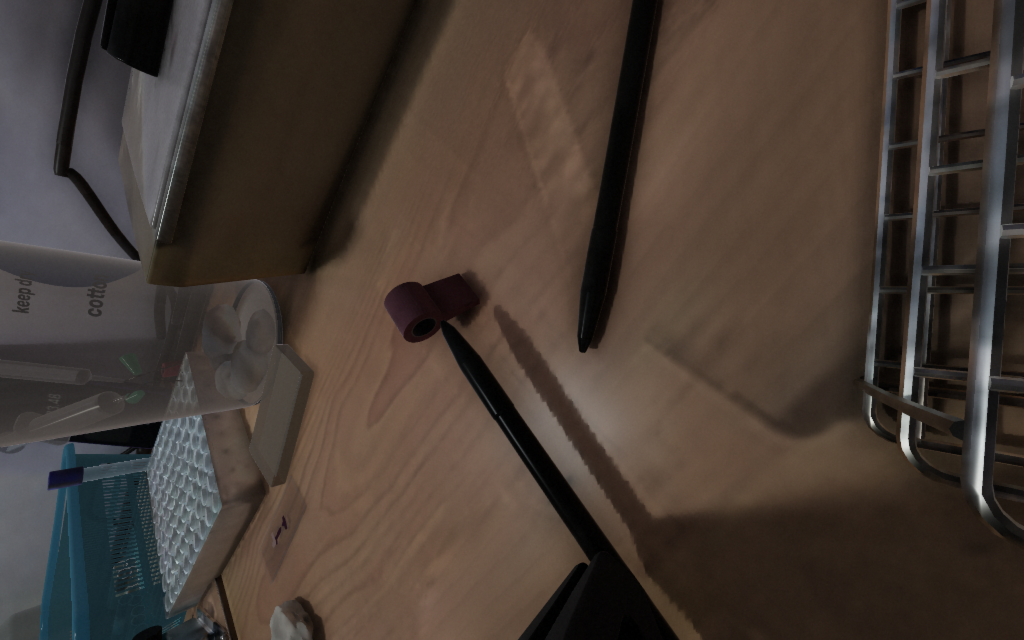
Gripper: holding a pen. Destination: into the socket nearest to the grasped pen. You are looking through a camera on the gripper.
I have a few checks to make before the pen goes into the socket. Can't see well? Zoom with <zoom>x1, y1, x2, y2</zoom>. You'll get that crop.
<zoom>380, 280, 510, 410</zoom>
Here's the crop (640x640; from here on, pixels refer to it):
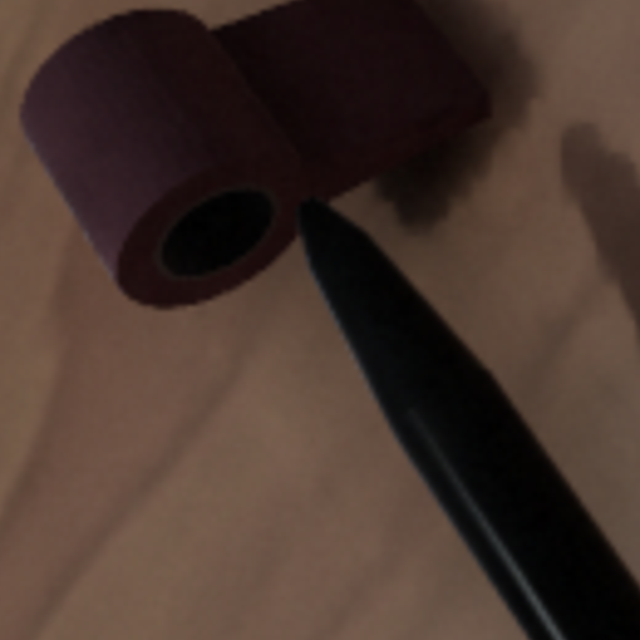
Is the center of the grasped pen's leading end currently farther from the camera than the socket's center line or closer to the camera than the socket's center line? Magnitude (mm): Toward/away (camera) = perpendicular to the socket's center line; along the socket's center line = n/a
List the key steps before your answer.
Leading end at [305, 203], socket at [218, 233]
Gap along the axis ≈ 4.8 mm
Pushed straight in, it lands at [275, 160]
Its miss has a component of 30.8 px closer to the camera
Scale that way ≈ 7.17 px/mm
Offset = 30.8 / 7.17 = 4.3 mm
Final answer: 4.3 mm closer
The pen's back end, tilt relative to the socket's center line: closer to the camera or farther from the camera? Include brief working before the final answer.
If it were straight, the pen would be seen about 57° from end-on
It's seen about 62° from end-on
Its back end leans 62 - 57 = 5° farther from the camera, so its leading end points closer to the camera
Final answer: Farther
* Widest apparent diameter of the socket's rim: 125 px
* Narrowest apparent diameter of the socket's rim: 67 px
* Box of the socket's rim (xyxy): [160, 189, 273, 276]
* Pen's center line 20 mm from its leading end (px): [445, 406]
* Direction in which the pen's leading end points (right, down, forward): [-0.58, -0.73, 0.37]
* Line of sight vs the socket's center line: 57 deg
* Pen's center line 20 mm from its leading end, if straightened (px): [442, 398]
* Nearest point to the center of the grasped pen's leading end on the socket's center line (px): [247, 277]
